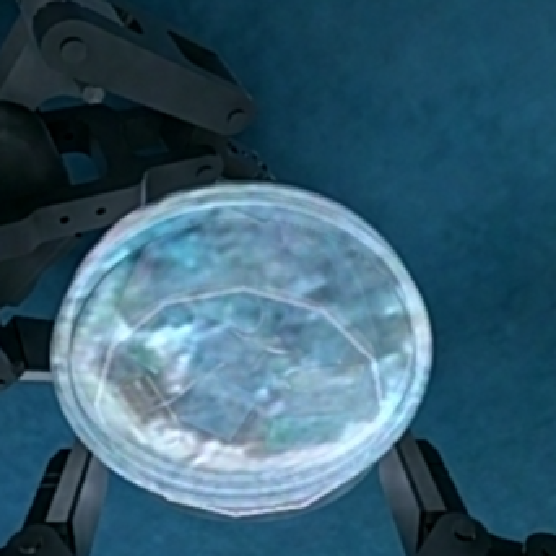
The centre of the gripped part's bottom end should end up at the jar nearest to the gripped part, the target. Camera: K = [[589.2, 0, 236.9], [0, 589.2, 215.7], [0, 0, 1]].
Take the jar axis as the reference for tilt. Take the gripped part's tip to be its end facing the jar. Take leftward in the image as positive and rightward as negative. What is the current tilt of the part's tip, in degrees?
4°

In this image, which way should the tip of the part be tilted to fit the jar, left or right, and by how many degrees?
Right, 4 degrees

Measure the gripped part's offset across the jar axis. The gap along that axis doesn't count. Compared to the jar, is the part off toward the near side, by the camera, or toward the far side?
Toward the near side, 32.1 mm.

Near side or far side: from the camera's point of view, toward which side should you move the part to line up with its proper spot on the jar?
Far side

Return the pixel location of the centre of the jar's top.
(239, 412)

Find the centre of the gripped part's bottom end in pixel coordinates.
(241, 346)

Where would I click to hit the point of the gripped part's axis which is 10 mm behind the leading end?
(242, 369)

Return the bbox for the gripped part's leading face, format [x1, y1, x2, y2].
[61, 180, 419, 475]

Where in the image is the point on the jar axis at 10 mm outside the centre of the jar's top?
(238, 436)

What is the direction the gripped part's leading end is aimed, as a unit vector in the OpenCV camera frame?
[-0.02, -0.42, 0.91]

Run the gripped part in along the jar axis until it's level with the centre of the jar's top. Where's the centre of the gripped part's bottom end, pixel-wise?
(242, 329)

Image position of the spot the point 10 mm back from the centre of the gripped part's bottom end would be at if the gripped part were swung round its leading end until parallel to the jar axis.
(240, 369)

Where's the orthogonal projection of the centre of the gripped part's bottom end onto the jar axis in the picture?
(238, 432)

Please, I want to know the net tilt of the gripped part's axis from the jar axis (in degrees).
4°
